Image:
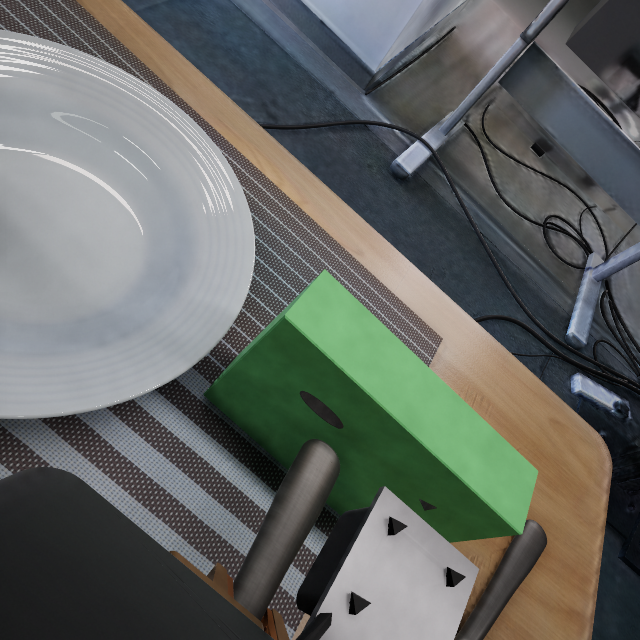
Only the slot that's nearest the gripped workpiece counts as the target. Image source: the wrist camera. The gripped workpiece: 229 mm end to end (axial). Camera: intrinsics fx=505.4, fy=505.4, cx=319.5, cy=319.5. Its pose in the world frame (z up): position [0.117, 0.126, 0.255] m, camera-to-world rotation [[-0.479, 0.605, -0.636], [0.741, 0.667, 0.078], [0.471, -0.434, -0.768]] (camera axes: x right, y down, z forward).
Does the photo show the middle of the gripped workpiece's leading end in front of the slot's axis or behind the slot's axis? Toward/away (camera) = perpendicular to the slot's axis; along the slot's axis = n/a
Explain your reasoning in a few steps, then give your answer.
Leading end at [328, 446], slot at [321, 409]
Gap along the axis ≈ 11.0 mm
Pushed straight in, it lands at [340, 426]
Its miss has a component of 3.8 px away from the viewer
Scale that way ≈ 1.2 px/mm
Offset = 3.8 / 1.2 = 3.2 mm
So: Behind

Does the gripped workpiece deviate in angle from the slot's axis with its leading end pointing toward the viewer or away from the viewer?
Away

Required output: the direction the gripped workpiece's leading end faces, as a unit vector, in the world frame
[-0.98, 0.01, -0.18]

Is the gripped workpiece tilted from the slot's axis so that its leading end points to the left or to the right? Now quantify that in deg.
Left, 2°

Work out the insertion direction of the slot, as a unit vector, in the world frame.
[-1.00, 0.00, 0.00]
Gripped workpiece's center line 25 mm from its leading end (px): [303, 491]
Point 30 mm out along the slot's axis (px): [285, 464]
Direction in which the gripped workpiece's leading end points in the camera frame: [0.39, -0.51, 0.77]
